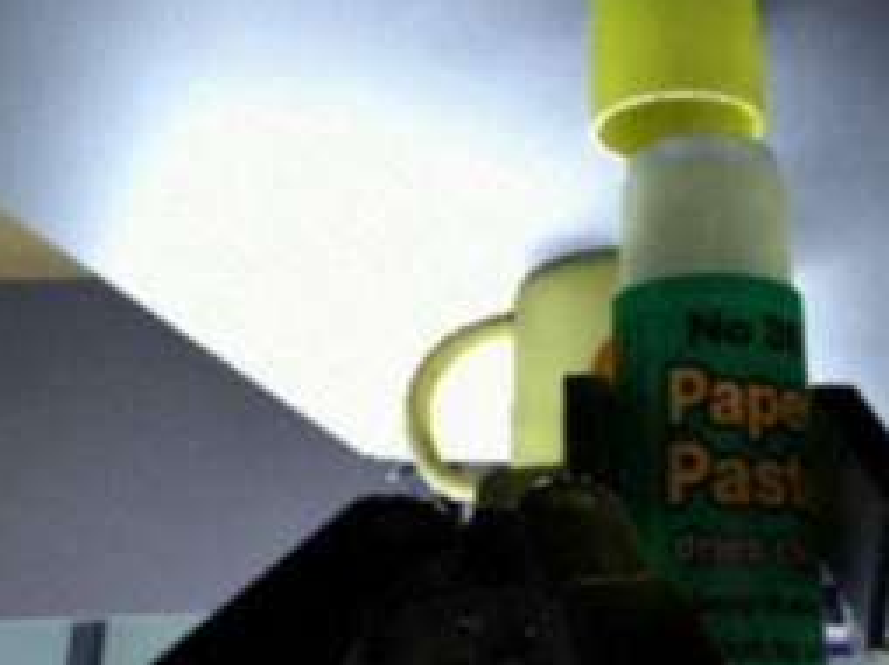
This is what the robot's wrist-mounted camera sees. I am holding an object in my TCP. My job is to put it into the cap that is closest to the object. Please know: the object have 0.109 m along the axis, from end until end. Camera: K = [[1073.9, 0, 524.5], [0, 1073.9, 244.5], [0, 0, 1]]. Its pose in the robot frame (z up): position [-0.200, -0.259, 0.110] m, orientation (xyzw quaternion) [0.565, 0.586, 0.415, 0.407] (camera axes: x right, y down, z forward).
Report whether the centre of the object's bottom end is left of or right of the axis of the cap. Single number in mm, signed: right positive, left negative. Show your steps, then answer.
Leading end at [700, 163], cap at [677, 131]
Gap along the axis ≈ 8.9 mm
Pushed straight in, it lands at [698, 114]
Its miss has a component of 22.3 px right
Scale that way ≈ 5.87 px/mm
Offset = 22.3 / 5.87 = 3.8 mm
Final answer: 3.8
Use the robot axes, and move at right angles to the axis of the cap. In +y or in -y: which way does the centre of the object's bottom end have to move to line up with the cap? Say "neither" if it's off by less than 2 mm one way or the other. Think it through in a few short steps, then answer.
Move right ≈ -3.8 mm, along [-0.19, 0.98, 0.00]
Move away from the camera ≈ 6.4 mm, along [0.98, 0.19, 0.00]
y: -3.8 × 0.98 + 6.4 × 0.19 = -2.5 mm
Final answer: -y
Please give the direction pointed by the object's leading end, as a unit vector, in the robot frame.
[0.04, 0.02, -1.00]
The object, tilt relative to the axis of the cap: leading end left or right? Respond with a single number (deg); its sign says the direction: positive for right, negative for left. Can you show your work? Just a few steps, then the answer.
Leading end at [700, 163]
50 mm back along its center line: [712, 465]
If it were straight, that would be at [716, 467]
The difference has a component of 4.0 px left
At about 6.73 px/mm, that's 4.0 / 6.73 = 0.6 mm
Its back end leans asin(0.6 / 50) = 1° that way, so its leading end points right
Final answer: 1
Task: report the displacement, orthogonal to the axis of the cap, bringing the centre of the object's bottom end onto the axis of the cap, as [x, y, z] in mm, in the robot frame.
[7.0, -2.5, 0.0]
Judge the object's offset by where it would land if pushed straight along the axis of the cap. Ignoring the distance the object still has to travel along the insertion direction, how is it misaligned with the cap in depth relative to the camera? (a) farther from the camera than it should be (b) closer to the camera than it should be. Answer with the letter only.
b
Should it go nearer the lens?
No
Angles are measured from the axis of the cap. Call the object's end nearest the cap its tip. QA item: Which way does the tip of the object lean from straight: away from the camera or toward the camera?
The tip leans 2° away from the camera.
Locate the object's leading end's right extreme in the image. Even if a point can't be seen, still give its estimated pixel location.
[777, 159]
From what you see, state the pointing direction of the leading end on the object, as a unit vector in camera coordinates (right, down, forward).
[0.03, -0.93, 0.36]
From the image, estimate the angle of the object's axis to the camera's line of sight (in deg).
65°
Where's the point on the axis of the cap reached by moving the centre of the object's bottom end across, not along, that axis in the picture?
[678, 179]
